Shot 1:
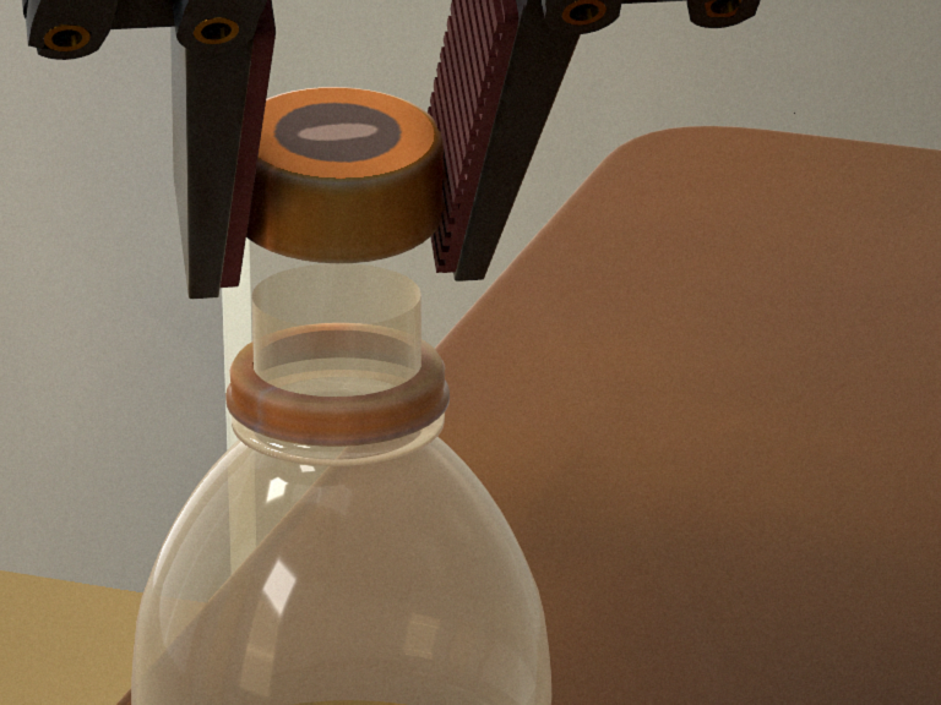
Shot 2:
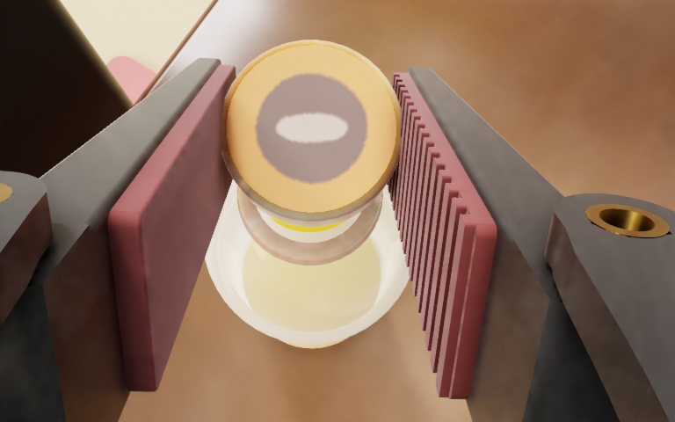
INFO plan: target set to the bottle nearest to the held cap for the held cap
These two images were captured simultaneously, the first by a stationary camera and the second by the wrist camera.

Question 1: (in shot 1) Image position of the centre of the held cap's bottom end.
(336, 211)
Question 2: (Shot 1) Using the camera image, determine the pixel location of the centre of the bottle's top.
(337, 362)
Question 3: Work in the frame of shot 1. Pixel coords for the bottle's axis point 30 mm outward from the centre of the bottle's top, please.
(335, 180)
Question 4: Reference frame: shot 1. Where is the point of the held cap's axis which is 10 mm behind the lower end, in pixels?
(337, 153)
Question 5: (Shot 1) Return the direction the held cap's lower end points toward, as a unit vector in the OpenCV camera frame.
[-0.04, 0.85, 0.52]
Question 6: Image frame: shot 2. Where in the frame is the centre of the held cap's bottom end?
(312, 143)
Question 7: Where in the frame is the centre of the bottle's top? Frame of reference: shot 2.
(310, 187)
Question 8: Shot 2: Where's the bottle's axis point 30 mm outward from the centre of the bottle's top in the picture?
(309, 142)
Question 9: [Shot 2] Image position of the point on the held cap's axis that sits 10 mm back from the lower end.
(311, 132)
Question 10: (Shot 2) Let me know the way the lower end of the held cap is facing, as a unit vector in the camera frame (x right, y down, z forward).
[-0.04, 0.09, 1.00]
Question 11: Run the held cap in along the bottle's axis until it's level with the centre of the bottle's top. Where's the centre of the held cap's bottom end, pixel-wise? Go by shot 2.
(312, 179)
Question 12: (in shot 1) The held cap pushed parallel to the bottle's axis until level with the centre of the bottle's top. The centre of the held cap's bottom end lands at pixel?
(338, 357)
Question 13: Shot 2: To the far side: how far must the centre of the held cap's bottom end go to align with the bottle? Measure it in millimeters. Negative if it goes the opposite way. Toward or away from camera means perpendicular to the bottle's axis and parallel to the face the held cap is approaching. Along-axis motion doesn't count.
-1.9
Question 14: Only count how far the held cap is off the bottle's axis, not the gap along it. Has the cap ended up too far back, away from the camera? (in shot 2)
Yes
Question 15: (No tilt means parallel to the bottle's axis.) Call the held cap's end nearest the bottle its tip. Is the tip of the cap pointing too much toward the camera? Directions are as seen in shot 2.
No
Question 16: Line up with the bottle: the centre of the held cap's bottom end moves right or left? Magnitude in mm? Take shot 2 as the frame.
Left, 0.5 mm
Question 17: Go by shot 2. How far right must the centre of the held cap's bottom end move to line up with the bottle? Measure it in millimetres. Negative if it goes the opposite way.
-0.5
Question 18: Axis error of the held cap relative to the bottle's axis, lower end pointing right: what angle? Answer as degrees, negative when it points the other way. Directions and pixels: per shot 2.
0
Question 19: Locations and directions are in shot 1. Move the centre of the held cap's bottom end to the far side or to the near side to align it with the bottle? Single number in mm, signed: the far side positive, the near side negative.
-1.9
